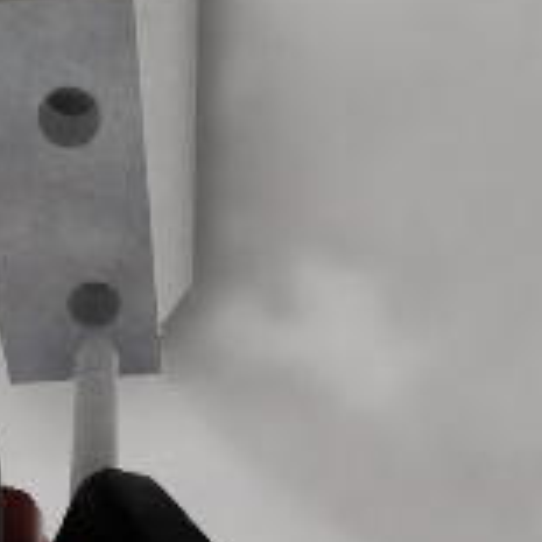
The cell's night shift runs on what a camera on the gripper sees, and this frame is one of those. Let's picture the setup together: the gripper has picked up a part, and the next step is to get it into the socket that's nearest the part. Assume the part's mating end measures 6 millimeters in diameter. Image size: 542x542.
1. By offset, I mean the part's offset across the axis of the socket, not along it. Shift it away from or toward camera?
Away
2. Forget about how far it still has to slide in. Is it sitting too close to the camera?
Yes
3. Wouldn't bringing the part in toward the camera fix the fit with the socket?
No
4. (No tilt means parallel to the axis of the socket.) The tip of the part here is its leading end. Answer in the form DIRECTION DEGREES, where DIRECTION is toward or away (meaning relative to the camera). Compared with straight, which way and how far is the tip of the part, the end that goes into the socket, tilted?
toward 5
